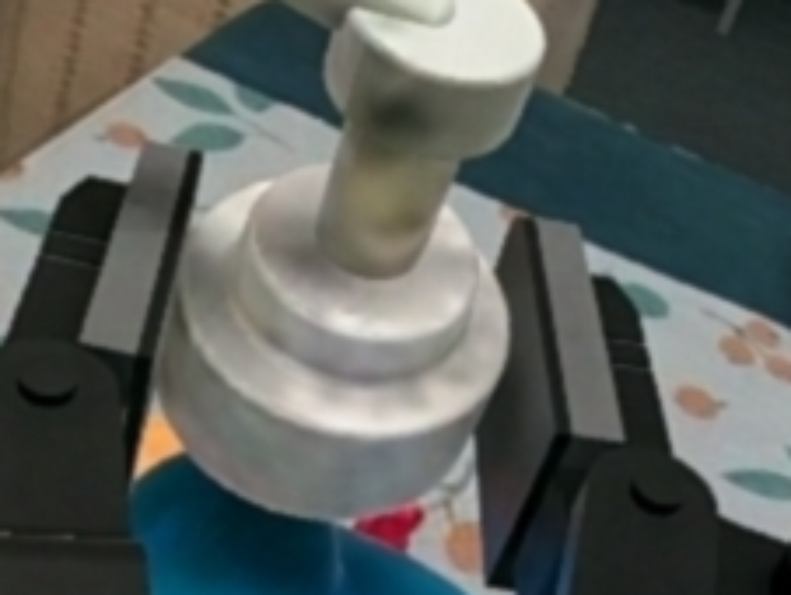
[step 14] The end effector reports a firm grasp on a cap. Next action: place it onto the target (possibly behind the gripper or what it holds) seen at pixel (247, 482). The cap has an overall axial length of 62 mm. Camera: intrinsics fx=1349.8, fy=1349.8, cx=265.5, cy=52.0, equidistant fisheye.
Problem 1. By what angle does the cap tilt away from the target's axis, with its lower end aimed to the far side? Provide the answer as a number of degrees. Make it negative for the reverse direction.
+12
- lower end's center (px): x=313, y=387
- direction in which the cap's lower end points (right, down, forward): [-0.20, 0.77, 0.61]
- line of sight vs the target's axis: 46°
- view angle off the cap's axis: 40°
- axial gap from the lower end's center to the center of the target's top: 17.0 mm
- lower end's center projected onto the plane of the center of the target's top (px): x=276, y=490
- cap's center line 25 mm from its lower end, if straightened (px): x=376, y=206
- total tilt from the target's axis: 12°
